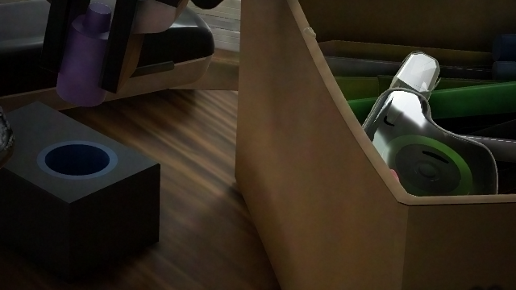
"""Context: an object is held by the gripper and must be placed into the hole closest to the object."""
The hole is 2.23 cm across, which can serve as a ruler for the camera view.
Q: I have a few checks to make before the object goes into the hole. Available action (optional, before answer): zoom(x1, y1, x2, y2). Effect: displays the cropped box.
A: zoom(0, 0, 290, 290)
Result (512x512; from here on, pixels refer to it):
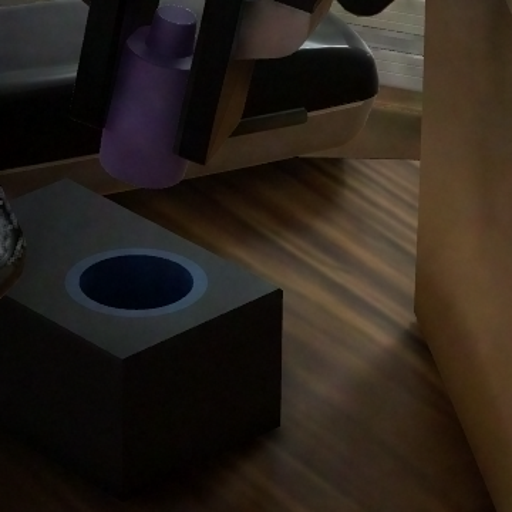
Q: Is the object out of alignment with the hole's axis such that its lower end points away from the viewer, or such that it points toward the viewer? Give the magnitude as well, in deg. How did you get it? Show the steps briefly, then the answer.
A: If it were straight, the object would be seen about 63° from end-on
It's seen about 61° from end-on
Its rear end leans 63 - 61 = 2° toward the viewer, so its lower end points away from the viewer
=> away, 2°
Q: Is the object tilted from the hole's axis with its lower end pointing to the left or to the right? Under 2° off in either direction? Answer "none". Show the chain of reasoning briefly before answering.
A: Lower end at (141, 166)
30 mm back along its center line: (173, 29)
If it were straight, that would be at (141, 22)
The difference has a component of 31.8 px to the right
At about 5.39 px/mm, that's 31.8 / 5.39 = 5.9 mm
Its rear end leans asin(5.9 / 30) = 11° that way, so its lower end points to the left
=> left
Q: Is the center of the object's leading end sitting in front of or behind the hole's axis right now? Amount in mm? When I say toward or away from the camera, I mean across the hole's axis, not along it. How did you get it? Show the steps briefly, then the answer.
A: Lower end at (141, 166), hole at (136, 281)
Gap along the axis ≈ 26.8 mm
Pushed straight in, it lands at (142, 289)
Its miss has a component of 7.6 px toward the viewer
Scale that way ≈ 2.49 px/mm
Offset = 7.6 / 2.49 = 3.1 mm
=> in front, 3.1 mm
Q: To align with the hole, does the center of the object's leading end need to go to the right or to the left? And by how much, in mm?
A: left, 1.1 mm
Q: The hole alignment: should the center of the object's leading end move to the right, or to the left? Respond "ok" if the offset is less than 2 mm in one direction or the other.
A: ok
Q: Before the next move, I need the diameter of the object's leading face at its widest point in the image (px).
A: 88 px
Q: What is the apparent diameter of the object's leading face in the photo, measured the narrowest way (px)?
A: 43 px
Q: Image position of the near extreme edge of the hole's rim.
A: (136, 309)
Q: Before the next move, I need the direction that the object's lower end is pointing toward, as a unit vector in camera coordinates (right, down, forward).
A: [-0.24, 0.84, 0.49]
